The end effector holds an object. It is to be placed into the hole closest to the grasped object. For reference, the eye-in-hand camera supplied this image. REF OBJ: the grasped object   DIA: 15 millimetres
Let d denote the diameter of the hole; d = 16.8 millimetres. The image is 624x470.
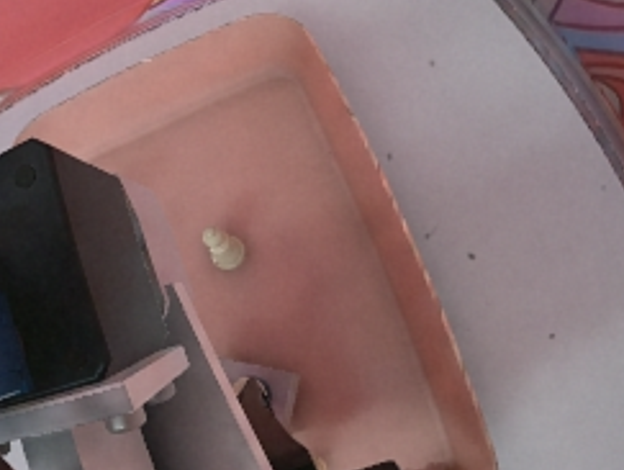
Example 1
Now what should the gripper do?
Swing the object's tail end 5 degrees left and 12 degrees up in the image, pivoting on its leading end. Then slide it straight in.
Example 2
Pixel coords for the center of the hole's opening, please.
(252, 395)
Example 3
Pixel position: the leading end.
(248, 394)
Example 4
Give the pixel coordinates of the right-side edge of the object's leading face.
(266, 394)
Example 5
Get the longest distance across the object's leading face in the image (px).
36 px
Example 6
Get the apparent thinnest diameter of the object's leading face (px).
34 px
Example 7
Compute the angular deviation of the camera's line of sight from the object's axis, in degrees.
15 degrees
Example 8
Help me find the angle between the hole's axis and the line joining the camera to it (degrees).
14 degrees
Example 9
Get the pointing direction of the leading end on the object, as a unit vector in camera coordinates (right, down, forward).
[0.14, 0.04, 0.99]
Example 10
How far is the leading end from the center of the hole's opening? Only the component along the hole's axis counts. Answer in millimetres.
Can't tell exactly from nearly end-on: roughly 0 to 12 mm. A side view would help.
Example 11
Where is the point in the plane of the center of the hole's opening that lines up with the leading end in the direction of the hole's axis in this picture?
(251, 394)
